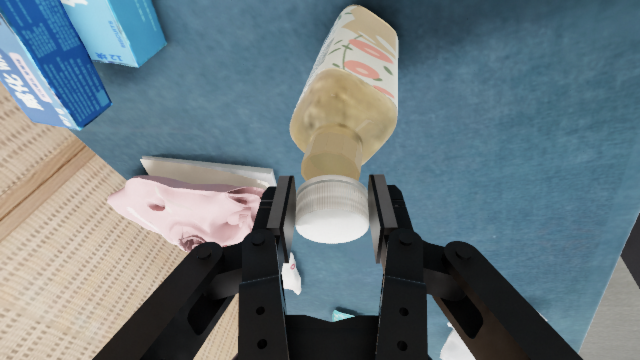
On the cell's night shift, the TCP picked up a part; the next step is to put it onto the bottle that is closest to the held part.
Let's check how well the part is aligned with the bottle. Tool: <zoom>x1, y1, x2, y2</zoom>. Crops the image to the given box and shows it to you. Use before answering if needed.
<zoom>270, 130, 410, 270</zoom>
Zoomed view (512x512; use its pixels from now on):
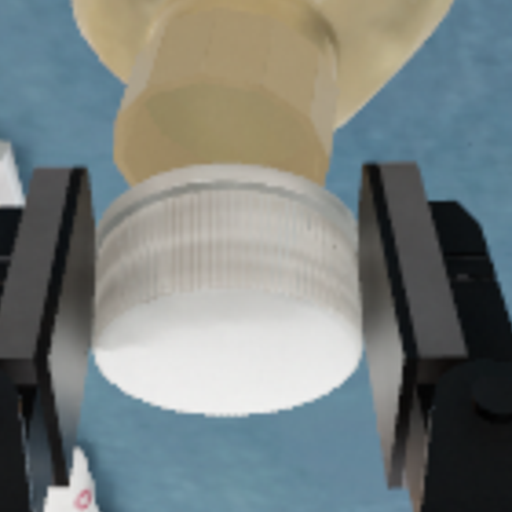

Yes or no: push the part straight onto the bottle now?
No. Tilt the part's back end 10° left and 6° towards the camera, pivoting on its leading end. Shift the part 3.6 mm left and 6.4 mm towards the camera. Then guide it straight on.
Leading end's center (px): (225, 244)
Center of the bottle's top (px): (218, 159)
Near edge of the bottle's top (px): (236, 77)
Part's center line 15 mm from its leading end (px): (226, 335)
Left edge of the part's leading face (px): (93, 234)
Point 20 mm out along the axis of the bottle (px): (195, 262)
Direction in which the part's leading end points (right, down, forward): [0.02, -0.79, 0.61]

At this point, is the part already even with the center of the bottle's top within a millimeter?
No
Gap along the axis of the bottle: 10.1 mm
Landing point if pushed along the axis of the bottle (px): (236, 194)
